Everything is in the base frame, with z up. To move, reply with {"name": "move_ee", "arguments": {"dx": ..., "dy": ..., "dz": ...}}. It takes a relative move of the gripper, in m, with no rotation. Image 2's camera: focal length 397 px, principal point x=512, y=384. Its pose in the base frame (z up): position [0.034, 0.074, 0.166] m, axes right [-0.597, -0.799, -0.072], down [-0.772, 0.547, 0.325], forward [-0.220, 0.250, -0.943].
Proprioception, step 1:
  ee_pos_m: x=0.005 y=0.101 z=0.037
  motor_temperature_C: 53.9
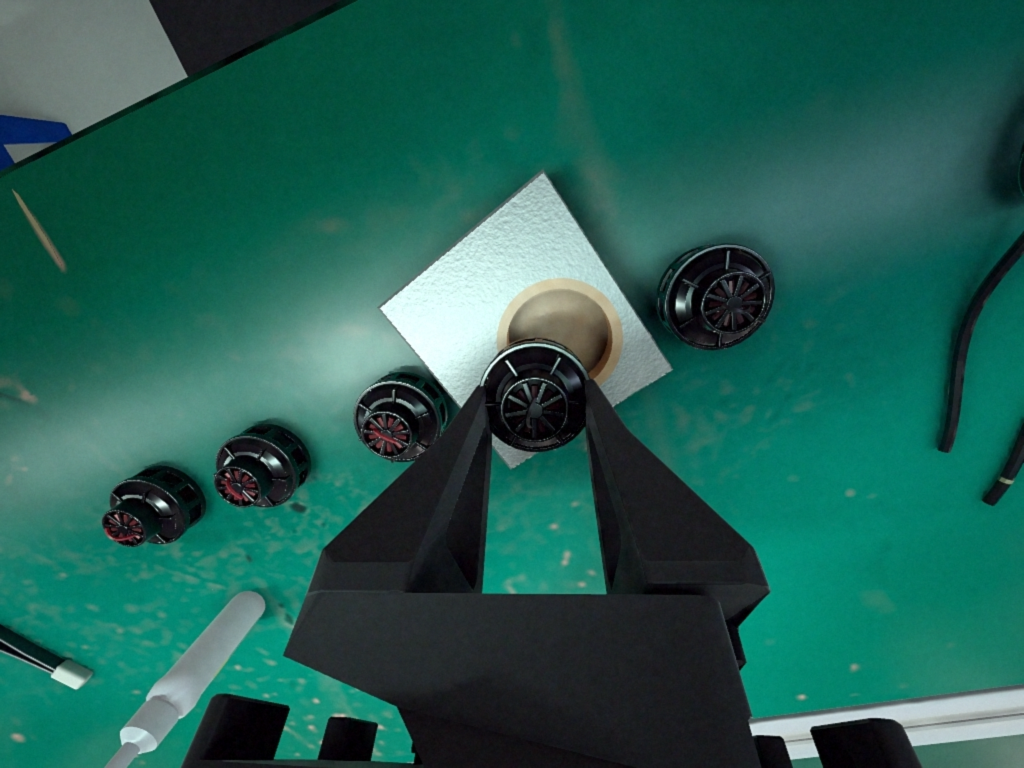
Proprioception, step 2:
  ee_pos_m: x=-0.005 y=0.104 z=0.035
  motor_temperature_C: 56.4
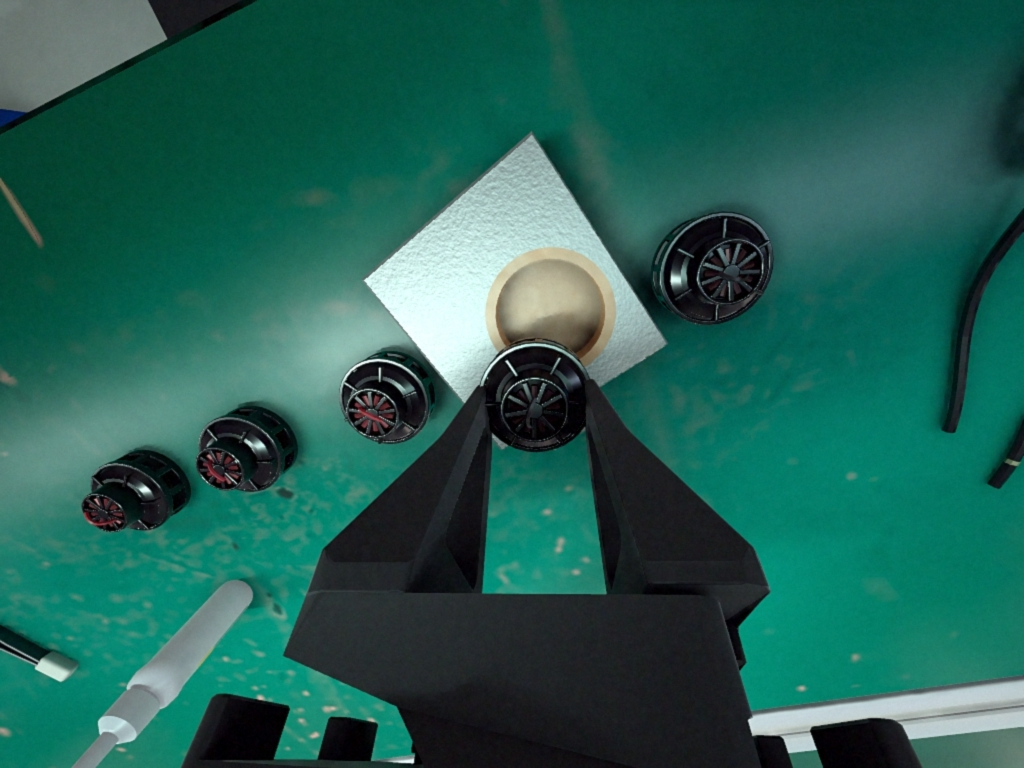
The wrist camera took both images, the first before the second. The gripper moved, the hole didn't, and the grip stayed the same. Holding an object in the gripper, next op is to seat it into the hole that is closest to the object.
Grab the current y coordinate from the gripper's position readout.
0.104 m

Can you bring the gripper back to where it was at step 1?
{"name": "move_ee", "arguments": {"dx": 0.010, "dy": -0.003, "dz": 0.002}}

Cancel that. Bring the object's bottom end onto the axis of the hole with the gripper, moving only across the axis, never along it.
{"name": "move_ee", "arguments": {"dx": 0.018, "dy": -0.019, "dz": 0.000}}
